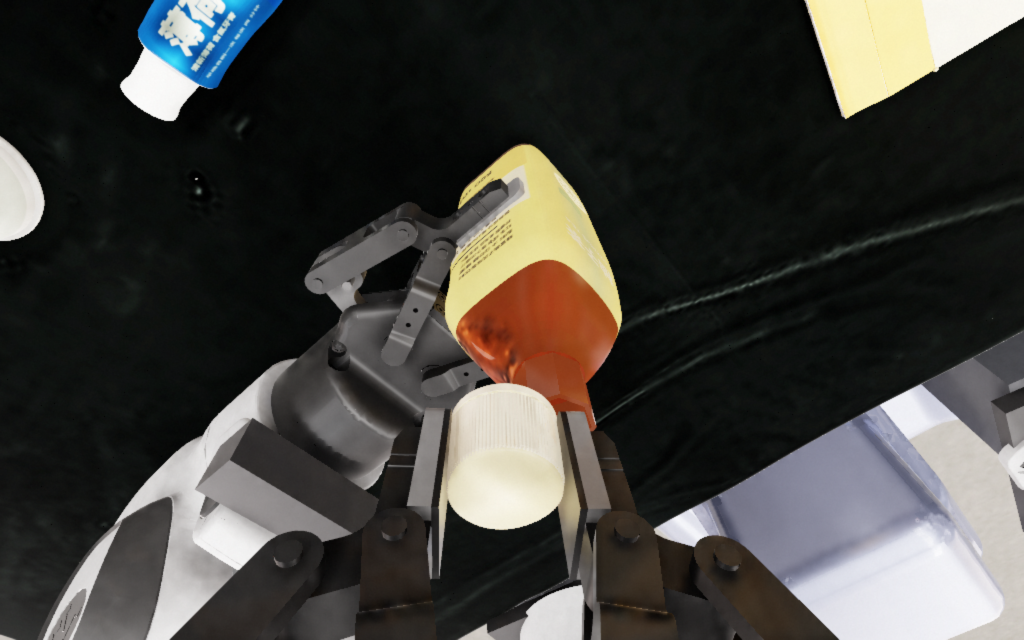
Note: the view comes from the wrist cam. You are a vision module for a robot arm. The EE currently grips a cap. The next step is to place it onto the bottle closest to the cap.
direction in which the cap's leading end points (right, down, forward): [-0.03, -0.51, 0.86]
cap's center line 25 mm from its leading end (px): x=506, y=491
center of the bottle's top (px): x=555, y=426
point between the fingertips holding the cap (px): x=504, y=452
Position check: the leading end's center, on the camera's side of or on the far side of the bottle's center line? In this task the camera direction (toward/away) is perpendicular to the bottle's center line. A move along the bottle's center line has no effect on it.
camera's side
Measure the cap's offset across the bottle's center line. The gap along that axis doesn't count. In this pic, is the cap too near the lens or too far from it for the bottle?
Too near
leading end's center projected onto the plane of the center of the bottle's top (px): x=504, y=415
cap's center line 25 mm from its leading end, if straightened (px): x=508, y=492
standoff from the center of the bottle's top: 3.8 mm
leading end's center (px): x=504, y=424
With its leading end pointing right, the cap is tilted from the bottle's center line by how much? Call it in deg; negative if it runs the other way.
1
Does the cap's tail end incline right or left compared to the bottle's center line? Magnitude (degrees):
left, 1°
